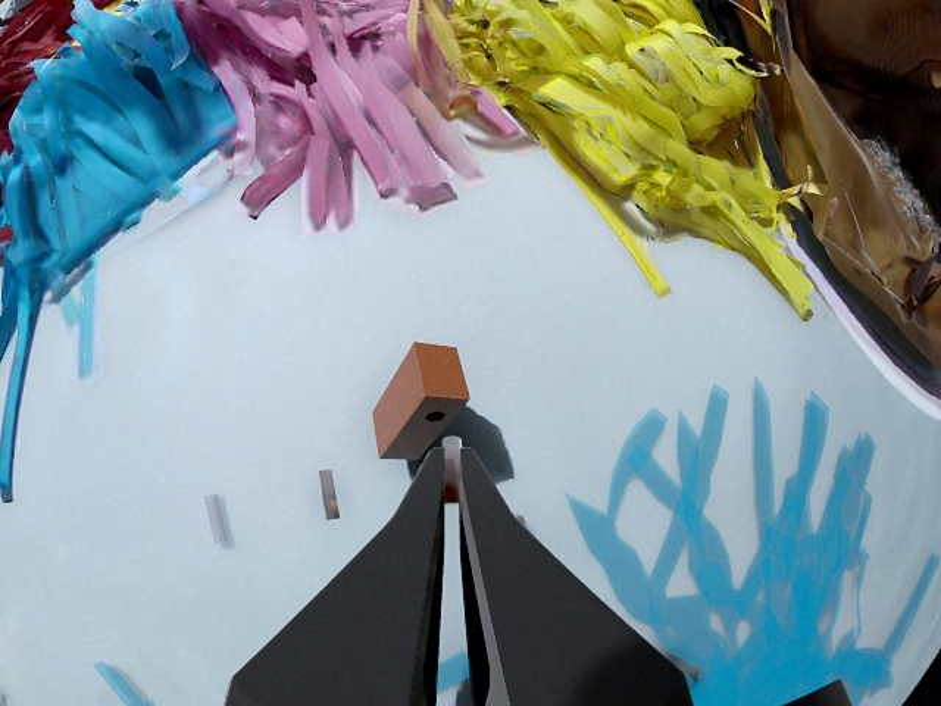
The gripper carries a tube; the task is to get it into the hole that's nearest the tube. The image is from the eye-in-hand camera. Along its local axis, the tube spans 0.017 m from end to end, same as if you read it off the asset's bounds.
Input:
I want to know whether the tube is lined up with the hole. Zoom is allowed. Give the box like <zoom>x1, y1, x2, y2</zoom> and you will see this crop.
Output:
<zoom>380, 380, 530, 530</zoom>
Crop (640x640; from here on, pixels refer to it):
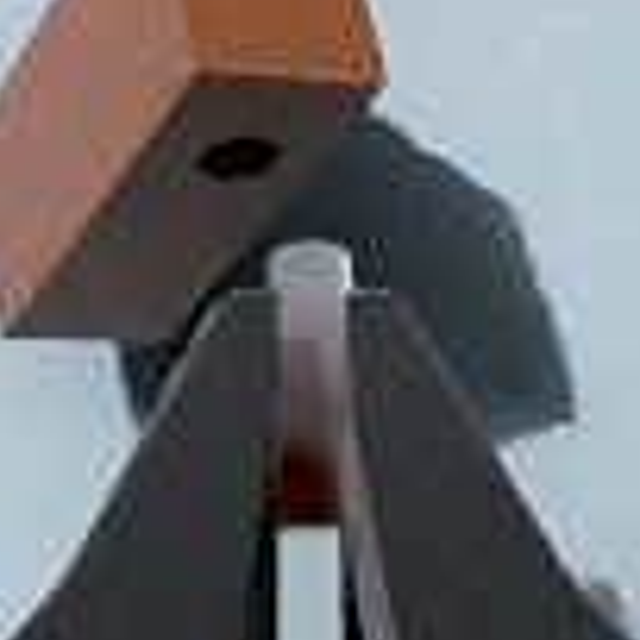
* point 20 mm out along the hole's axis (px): (310, 473)

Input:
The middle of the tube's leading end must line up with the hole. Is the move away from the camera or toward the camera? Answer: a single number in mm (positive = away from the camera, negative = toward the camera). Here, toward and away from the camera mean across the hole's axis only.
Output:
-5

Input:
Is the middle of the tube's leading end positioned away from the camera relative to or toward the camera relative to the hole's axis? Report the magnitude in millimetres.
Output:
away, 5 mm

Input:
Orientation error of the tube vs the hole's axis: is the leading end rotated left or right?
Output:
right
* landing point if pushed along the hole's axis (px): (293, 187)
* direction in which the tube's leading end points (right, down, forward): [-0.02, -0.81, 0.59]
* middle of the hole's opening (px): (238, 158)
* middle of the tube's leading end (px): (310, 257)
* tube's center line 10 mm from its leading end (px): (310, 412)
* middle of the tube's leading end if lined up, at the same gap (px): (254, 231)

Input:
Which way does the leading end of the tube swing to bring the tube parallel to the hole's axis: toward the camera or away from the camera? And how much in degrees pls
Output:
toward, 1 degree
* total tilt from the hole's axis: 12 degrees
